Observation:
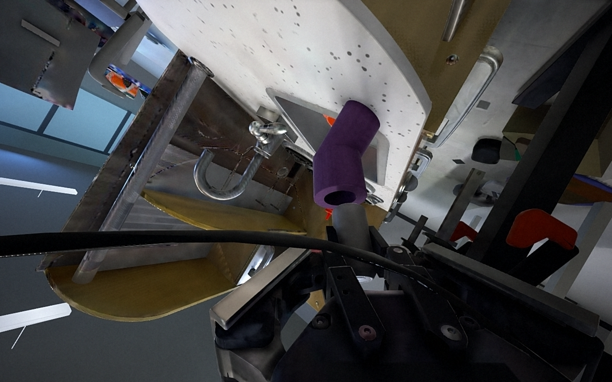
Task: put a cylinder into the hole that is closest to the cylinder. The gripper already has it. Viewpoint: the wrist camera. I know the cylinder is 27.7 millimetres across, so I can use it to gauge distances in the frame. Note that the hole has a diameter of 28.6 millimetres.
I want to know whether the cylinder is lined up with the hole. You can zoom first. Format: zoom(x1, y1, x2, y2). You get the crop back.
zoom(290, 160, 430, 300)
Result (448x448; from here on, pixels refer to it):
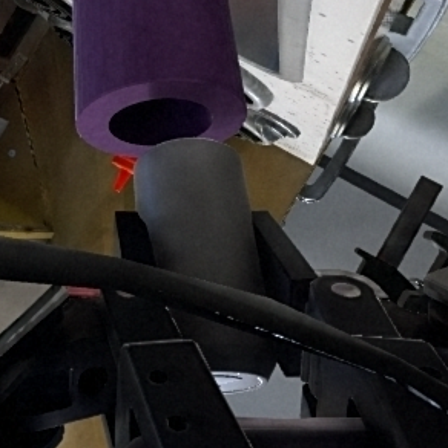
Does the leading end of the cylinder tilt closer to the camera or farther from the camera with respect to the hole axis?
farther
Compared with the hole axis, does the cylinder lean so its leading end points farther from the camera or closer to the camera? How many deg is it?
6° farther
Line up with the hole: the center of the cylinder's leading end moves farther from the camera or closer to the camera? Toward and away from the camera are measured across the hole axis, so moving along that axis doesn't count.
farther
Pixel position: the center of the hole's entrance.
(160, 123)
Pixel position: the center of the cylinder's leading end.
(186, 161)
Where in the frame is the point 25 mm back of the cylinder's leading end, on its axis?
(197, 252)
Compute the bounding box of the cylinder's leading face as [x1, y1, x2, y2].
[133, 133, 239, 185]
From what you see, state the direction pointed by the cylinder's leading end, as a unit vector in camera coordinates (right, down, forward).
[0.01, -0.81, 0.58]
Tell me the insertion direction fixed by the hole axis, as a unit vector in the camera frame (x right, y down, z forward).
[0.00, -0.87, 0.49]
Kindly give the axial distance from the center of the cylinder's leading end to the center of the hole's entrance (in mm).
13.4
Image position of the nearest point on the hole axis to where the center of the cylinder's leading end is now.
(164, 168)
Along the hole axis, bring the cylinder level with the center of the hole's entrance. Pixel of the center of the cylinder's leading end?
(180, 116)
